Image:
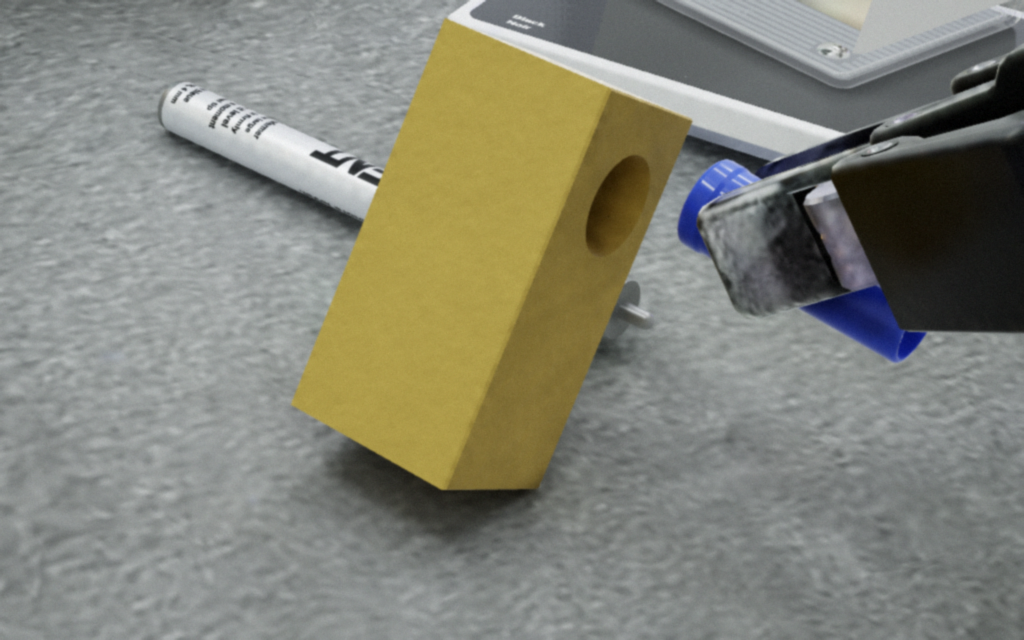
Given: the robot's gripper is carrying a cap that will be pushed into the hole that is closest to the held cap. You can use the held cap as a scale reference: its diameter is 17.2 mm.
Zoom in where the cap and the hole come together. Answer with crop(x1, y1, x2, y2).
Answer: crop(510, 0, 980, 470)
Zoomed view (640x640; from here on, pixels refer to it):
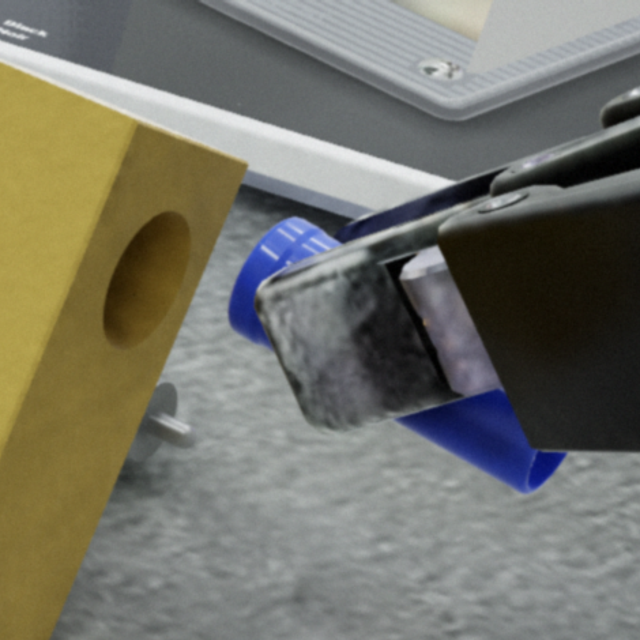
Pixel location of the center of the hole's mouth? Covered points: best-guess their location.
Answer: (147, 280)
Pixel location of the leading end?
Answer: (263, 272)
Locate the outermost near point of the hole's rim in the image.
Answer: (115, 267)
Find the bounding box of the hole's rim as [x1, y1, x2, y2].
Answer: [103, 210, 190, 350]
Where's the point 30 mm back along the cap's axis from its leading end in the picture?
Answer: (455, 382)
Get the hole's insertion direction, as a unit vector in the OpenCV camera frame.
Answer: [-0.79, -0.40, 0.47]
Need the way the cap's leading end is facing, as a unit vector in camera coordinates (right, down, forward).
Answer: [-0.77, -0.49, 0.40]
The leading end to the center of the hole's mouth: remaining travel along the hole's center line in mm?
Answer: 9.6 mm
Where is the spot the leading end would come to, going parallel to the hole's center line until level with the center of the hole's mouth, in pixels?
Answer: (203, 246)
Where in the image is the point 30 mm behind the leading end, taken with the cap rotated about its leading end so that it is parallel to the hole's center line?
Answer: (461, 360)
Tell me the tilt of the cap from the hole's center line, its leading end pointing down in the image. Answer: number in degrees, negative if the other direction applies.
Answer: -5
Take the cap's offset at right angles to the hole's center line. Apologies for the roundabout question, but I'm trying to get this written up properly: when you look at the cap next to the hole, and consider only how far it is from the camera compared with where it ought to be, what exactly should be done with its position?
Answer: Move it closer to the camera
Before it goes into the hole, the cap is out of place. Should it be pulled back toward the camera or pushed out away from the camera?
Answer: Pulled back
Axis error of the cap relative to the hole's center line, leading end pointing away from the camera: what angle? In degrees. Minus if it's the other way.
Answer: -4
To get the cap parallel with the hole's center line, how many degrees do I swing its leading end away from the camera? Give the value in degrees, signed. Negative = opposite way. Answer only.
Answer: 4
